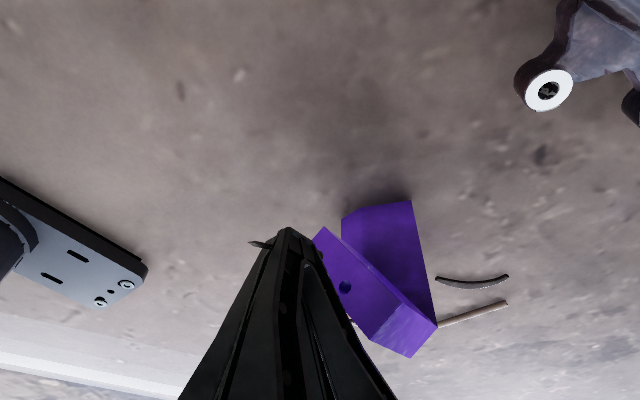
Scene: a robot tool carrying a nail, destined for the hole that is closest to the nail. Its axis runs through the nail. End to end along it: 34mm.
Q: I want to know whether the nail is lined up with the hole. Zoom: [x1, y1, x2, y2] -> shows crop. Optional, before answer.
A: [210, 190, 410, 390]
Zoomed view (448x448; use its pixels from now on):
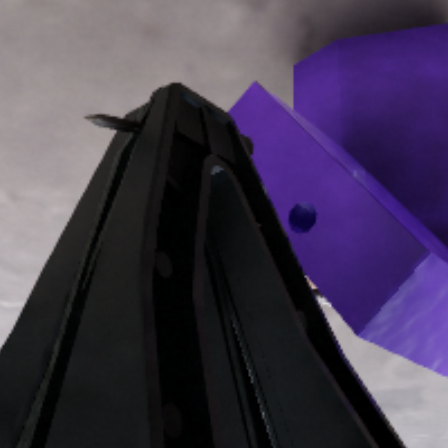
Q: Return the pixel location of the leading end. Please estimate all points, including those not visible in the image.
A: (242, 148)
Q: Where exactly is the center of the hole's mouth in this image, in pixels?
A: (302, 217)
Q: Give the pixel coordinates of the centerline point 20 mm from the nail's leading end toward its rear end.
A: (158, 131)
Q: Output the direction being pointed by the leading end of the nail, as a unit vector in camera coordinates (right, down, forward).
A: [0.55, 0.23, 0.81]
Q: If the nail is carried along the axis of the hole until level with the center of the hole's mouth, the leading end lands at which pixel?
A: (338, 212)
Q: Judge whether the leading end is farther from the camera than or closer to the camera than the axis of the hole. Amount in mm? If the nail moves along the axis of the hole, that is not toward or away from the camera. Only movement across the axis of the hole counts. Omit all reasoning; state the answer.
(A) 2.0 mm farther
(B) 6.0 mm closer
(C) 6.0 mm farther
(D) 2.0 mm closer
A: B
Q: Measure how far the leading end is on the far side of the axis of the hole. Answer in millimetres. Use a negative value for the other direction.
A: -6.0
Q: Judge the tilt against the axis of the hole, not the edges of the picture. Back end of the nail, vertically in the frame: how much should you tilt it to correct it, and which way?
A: 12°, up
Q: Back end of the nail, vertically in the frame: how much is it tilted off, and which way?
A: 12°, down
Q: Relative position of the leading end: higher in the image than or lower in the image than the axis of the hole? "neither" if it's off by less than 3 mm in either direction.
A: higher
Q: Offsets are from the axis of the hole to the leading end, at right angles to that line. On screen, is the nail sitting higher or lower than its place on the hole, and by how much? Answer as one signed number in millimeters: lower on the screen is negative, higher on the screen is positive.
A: +4.2 mm
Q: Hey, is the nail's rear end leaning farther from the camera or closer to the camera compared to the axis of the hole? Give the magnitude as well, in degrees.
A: 9° closer
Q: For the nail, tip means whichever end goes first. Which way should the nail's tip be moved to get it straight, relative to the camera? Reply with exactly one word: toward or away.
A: toward
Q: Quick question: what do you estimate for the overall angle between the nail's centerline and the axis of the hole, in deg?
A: 15
